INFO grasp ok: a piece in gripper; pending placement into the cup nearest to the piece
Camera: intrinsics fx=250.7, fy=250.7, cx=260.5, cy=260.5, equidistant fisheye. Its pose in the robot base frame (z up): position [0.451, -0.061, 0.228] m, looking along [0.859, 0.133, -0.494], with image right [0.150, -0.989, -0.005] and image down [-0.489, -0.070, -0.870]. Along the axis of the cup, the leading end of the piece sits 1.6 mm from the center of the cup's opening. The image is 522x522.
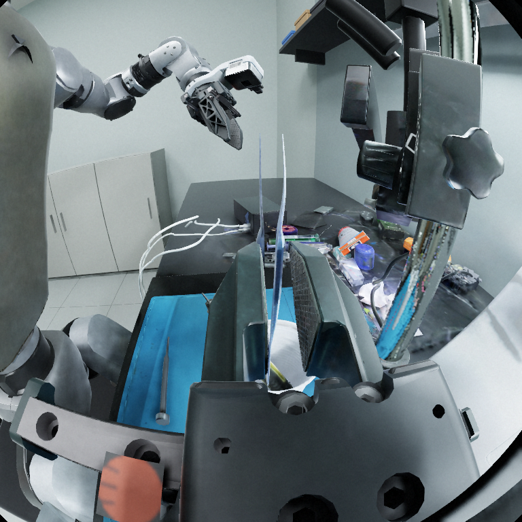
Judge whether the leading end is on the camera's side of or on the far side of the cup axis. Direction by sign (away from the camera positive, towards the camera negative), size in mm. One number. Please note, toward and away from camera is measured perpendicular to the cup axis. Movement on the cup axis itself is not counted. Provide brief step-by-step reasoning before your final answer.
Leading end at [268, 381], cup at [274, 351]
Gap along the axis ≈ 1.6 mm
Pushed straight in, it lands at [267, 382]
Its miss has a component of 30.9 px towards the camera
Scale that way ≈ 1.15 px/mm
Offset = 30.9 / 1.15 = 26.9 mm
Answer: -26.9
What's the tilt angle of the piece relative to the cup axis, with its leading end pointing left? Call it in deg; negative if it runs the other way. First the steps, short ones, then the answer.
Leading end at [268, 381]
50 mm back along its center line: [269, 325]
If it were straight, that would be at [269, 326]
The difference has a component of 0.4 px right
At about 1.99 px/mm, that's 0.4 / 1.99 = 0.2 mm
Its top leans asin(0.2 / 50) = 0° that way
Answer: 0
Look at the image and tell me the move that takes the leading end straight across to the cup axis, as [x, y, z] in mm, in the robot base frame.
[27.0, -1.2, 0.0]
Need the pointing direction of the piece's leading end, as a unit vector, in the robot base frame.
[-0.02, 0.00, -1.00]
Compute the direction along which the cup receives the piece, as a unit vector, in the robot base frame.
[0.00, 0.00, -1.00]
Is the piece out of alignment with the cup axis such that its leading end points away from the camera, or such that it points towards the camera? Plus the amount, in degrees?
1° towards
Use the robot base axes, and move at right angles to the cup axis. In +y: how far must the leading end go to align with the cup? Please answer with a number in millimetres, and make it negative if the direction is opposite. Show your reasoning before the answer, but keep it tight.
Move right ≈ 3.6 mm, along [0.09, -1.00, 0.00]
Move away from the camera ≈ 26.8 mm, along [1.00, 0.09, 0.00]
y: 3.6 × -1.0 + 26.8 × 0.09 = -1.2 mm
Answer: -1.2
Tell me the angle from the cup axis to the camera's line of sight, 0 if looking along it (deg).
40
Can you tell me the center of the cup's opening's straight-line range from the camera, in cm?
18.3 cm
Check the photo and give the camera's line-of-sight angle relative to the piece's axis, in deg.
34
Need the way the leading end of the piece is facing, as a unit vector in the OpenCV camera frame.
[0.00, 0.88, 0.48]
